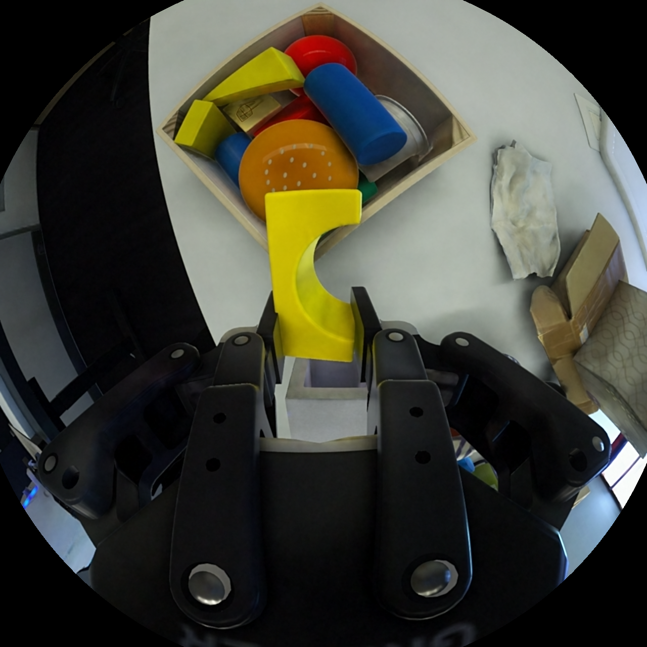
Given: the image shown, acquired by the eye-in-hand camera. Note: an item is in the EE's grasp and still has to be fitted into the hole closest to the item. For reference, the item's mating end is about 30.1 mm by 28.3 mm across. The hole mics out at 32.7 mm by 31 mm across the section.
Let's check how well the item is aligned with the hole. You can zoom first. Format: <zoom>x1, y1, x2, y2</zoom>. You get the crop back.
<zoom>150, 160, 520, 530</zoom>
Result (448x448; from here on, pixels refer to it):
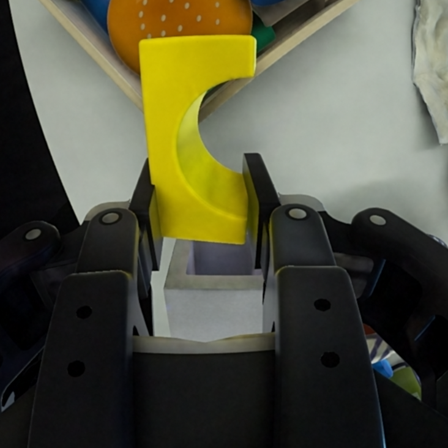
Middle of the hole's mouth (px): (223, 252)
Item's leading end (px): (208, 215)
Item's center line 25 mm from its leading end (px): (206, 149)
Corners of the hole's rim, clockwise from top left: (192, 233), (254, 233), (262, 275), (185, 275)
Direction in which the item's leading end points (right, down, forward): [0.02, 0.86, 0.51]
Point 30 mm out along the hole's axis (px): (223, 190)
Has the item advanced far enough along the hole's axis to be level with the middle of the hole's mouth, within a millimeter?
No
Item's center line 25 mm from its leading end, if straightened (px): (206, 146)
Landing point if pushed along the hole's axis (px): (209, 276)
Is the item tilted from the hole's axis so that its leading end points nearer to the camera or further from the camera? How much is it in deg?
6 deg further
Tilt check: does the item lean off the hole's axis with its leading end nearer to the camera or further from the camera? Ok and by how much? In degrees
6 deg further
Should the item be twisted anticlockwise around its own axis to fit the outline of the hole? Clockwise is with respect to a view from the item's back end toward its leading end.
Yes
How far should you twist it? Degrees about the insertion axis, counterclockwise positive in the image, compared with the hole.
+7
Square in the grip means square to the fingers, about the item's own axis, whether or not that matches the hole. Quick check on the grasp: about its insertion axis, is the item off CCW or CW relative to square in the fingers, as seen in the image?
CW
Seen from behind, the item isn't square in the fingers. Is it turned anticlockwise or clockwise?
clockwise
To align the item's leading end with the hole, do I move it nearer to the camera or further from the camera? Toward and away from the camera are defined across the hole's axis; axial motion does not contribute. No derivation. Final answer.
Further
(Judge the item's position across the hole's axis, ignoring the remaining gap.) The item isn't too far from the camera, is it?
No, it isn't.
